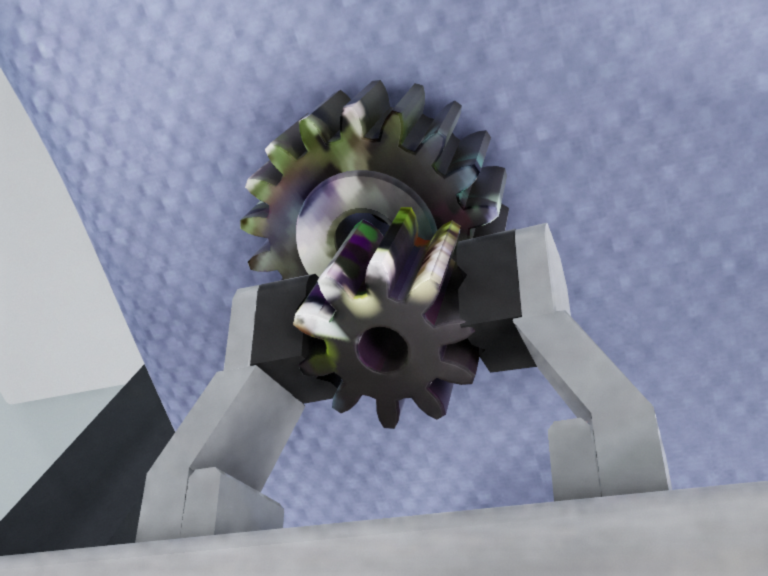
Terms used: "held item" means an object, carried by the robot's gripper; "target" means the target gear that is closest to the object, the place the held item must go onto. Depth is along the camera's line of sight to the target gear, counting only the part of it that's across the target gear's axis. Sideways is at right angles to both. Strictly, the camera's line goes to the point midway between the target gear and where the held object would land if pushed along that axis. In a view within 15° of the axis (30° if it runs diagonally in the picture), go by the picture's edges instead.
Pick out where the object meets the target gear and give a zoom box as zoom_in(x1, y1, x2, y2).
zoom_in(170, 0, 620, 450)
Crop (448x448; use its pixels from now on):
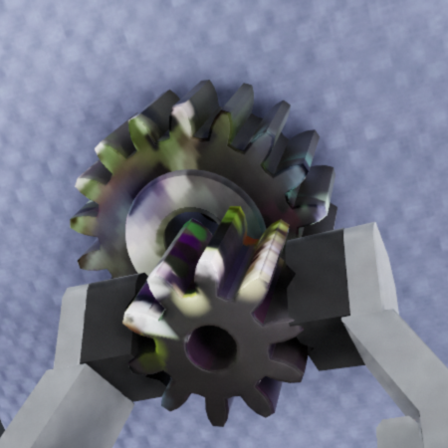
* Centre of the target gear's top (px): [193, 243]
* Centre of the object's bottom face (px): [240, 282]
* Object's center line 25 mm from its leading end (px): [211, 348]
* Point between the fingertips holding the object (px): [226, 266]
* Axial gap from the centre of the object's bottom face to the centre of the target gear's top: 3 mm
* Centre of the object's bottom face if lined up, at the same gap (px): [190, 248]
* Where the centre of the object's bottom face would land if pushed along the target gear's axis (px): [242, 276]
